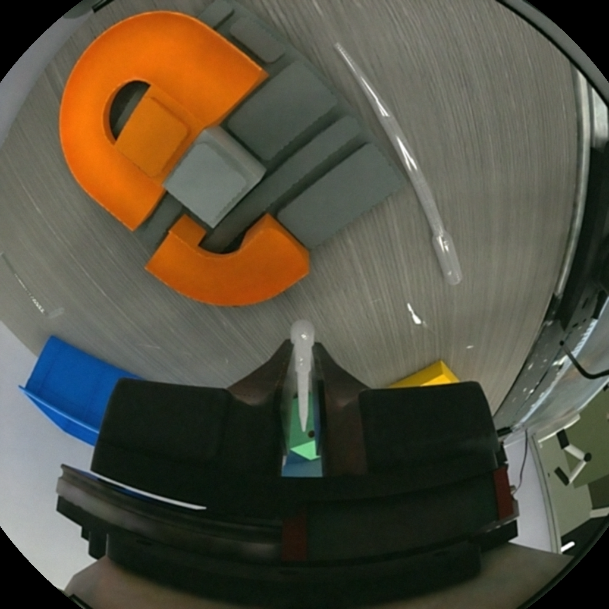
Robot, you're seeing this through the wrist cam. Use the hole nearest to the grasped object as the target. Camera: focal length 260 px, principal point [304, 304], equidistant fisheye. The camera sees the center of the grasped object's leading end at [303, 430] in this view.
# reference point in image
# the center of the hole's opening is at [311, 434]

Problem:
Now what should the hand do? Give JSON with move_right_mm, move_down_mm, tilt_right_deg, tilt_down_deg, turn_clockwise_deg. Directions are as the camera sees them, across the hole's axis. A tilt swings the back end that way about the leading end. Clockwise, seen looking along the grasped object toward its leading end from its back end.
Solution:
{"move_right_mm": 7.4, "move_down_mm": 4.3, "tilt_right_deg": -24, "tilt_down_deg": -1, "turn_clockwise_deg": 0}
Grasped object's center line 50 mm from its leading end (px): [303, 410]
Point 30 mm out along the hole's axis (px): [298, 424]
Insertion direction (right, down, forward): [0.41, 0.67, 0.62]
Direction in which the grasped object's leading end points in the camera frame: [0.00, 0.73, 0.68]
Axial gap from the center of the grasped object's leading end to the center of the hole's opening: 0.002 m
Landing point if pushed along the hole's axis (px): [304, 431]
